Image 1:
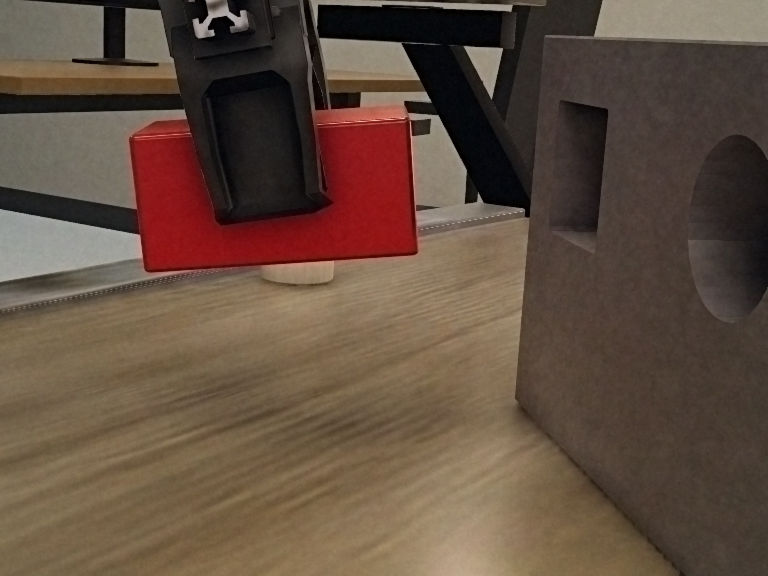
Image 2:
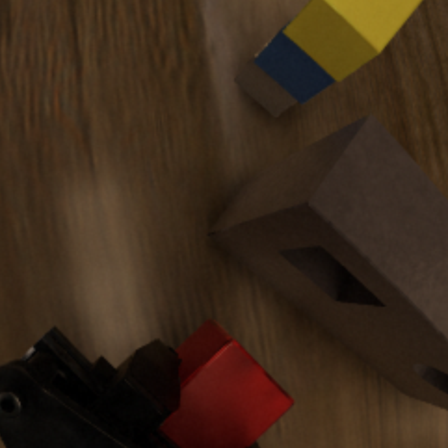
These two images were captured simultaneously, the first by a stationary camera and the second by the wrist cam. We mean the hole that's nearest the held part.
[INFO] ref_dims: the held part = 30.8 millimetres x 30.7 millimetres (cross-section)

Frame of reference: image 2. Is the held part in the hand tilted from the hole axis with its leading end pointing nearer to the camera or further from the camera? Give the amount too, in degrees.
nearer, 2 deg
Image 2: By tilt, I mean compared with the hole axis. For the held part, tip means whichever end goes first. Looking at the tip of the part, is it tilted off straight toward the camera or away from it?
Toward
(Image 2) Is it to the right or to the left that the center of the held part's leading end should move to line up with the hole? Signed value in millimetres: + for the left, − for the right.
-7
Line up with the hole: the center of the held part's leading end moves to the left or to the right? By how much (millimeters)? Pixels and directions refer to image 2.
right, 7 mm
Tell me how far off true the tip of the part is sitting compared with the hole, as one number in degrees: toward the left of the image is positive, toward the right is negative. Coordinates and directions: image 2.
-13°
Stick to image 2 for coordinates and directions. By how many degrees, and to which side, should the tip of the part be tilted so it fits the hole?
13° to the left
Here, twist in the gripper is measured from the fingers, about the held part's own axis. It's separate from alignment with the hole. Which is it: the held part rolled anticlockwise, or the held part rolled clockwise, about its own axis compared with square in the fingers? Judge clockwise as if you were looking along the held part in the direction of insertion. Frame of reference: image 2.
clockwise
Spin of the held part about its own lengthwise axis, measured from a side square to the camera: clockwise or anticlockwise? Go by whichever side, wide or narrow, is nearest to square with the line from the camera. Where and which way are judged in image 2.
clockwise
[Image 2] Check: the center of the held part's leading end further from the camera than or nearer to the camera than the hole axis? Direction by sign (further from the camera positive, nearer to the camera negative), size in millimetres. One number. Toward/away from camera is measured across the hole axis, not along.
0
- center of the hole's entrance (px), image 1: [576, 173]
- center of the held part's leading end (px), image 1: [412, 176]
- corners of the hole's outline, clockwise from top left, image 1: [559, 99], [608, 109], [595, 254], [548, 230]
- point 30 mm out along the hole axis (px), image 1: [450, 169]
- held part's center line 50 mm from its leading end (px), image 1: [197, 191]
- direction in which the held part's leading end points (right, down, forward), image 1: [1.00, -0.07, -0.01]
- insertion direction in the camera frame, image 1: [0.98, 0.01, 0.20]
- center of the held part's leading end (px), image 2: [251, 357]
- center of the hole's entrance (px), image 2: [329, 277]
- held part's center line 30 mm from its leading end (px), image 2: [186, 419]
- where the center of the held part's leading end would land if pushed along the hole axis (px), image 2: [312, 265]
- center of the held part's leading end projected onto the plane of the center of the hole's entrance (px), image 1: [566, 181]
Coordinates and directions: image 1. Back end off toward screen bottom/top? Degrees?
Toward screen bottom, 6°
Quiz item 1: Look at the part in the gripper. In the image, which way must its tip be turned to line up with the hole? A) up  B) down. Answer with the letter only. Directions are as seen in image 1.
B
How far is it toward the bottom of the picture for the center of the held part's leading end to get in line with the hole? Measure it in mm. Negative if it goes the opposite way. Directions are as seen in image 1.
-2
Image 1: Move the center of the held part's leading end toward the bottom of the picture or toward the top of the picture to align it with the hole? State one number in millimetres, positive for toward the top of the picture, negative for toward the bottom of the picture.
2
